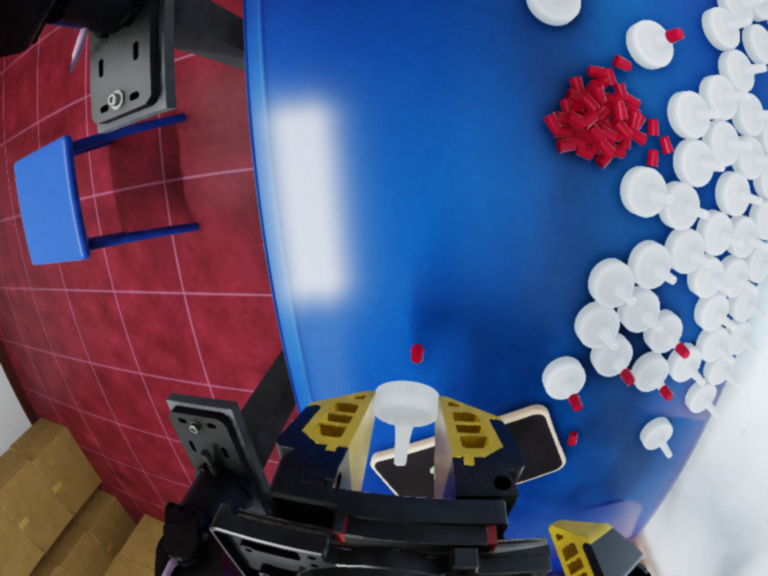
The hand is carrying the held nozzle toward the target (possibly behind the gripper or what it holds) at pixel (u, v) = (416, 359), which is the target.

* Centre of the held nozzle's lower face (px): (407, 395)
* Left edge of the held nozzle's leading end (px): (375, 392)
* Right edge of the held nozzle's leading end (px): (439, 398)
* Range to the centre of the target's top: 21.4 cm
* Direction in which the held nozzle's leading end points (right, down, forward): [0.12, -0.74, 0.66]
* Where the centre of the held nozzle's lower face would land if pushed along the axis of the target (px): (411, 358)
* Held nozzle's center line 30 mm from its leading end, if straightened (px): (402, 437)
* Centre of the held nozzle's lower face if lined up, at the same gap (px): (413, 396)

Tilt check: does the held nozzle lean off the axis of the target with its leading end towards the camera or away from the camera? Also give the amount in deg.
Towards, 26 deg
